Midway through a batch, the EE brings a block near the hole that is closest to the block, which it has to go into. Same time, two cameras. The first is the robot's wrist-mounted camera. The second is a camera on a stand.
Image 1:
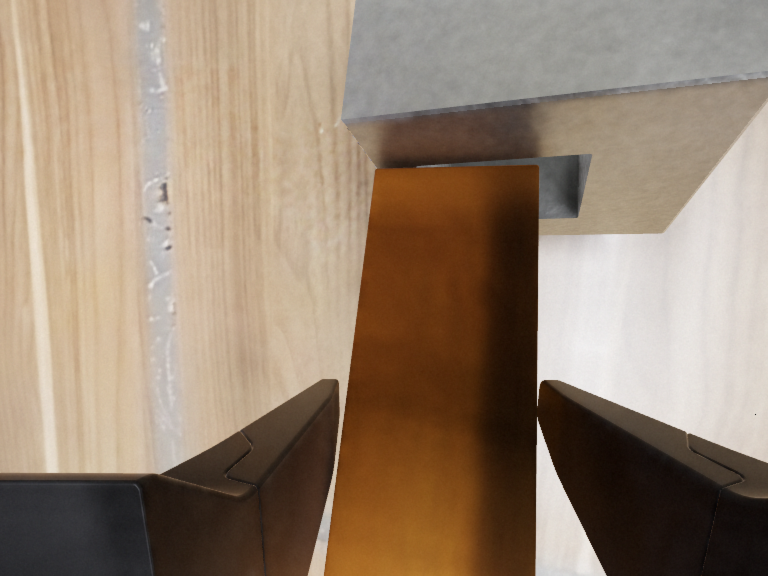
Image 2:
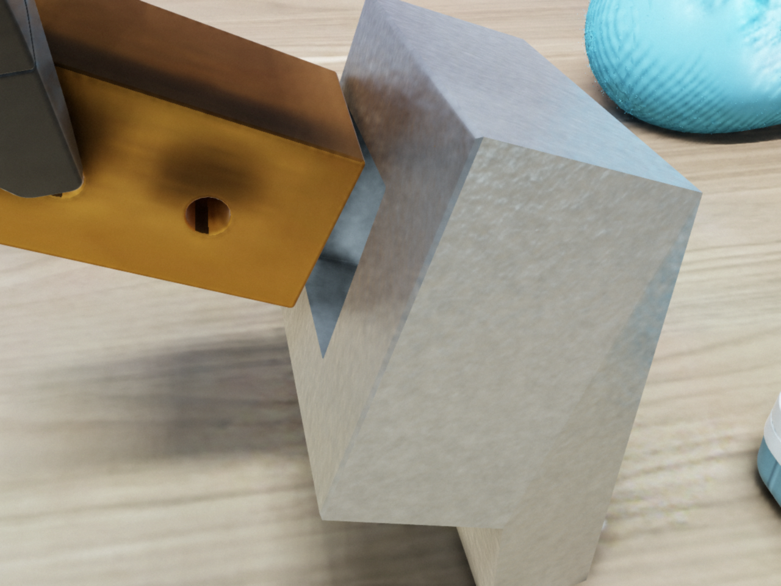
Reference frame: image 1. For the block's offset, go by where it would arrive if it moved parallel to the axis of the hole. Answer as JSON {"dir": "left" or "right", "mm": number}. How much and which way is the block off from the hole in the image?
{"dir": "left", "mm": 12.8}
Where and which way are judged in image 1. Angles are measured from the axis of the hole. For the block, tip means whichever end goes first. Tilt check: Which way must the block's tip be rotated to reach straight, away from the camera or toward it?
The tip must be rotated 5° toward the camera.
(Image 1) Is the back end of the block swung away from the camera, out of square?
No
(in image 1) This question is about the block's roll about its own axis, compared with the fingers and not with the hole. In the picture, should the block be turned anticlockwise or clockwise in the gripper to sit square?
clockwise
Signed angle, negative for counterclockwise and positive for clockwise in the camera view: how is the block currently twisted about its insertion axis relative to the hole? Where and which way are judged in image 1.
6°
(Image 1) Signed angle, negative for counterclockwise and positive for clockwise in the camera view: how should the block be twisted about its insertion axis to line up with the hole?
-6°
